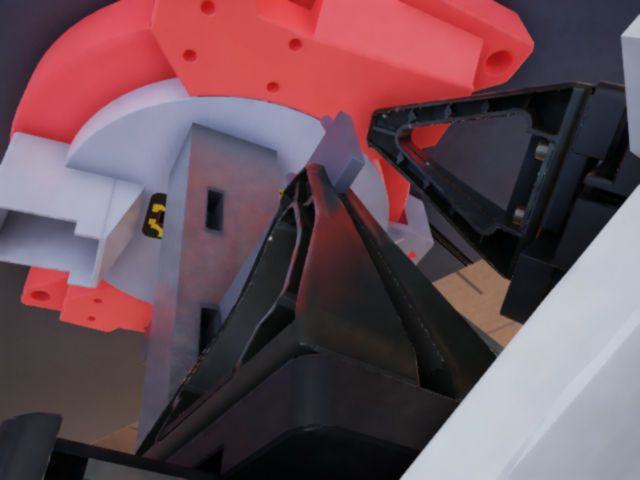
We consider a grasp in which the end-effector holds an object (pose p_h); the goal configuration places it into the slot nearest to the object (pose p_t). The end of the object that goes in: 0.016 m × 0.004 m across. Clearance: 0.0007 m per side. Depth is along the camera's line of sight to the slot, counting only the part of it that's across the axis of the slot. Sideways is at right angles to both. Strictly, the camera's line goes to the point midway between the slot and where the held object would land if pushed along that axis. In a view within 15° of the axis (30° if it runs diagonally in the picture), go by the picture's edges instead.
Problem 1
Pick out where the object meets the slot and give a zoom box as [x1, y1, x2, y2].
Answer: [170, 270, 290, 390]
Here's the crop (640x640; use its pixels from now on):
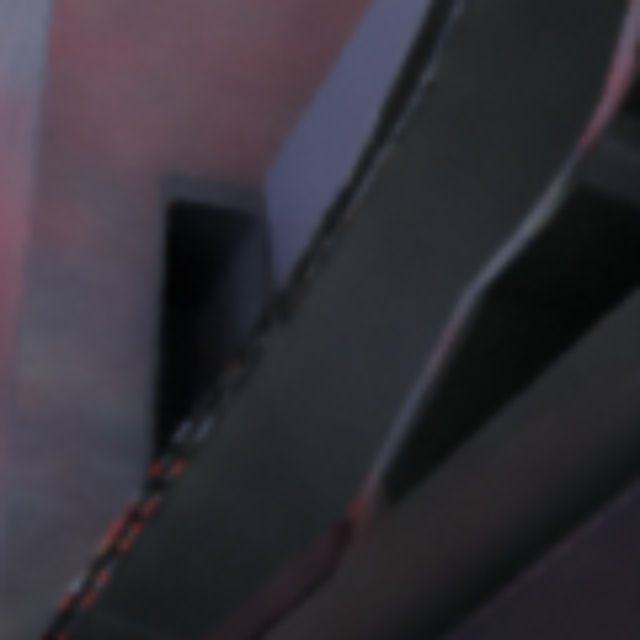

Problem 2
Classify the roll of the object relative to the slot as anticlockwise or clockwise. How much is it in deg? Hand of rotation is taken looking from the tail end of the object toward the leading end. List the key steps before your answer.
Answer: Across its leading end, its midline runs from (267, 264) to (334, 287)
Matched to the slot, that would run from (268, 266) to (334, 286)
So it's rolled about 4° clockwise
So: clockwise, 4°

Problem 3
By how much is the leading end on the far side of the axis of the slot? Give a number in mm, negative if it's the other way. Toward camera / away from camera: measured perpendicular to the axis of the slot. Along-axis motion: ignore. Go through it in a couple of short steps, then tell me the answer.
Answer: Leading end at (301, 276), slot at (209, 345)
Gap along the axis ≈ 4.8 mm
Pushed straight in, it lands at (269, 319)
Its miss has a component of 56.3 px further from the camera
Scale that way ≈ 15.59 px/mm
Offset = 56.3 / 15.59 = 3.6 mm
So: 3.6

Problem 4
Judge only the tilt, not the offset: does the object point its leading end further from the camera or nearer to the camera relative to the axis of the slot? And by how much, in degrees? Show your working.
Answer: If it were straight, the object would be seen about 37° from end-on
It's seen about 59° from end-on
Its tail end leans 59 - 37 = 22° further from the camera, so its leading end points nearer to the camera
So: nearer, 22°
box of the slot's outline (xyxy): [150, 196, 262, 502]
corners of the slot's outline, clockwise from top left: (167, 196), (262, 215), (252, 502), (150, 486)
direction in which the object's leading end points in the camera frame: [-0.53, 0.78, 0.33]
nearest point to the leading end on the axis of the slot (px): (240, 301)
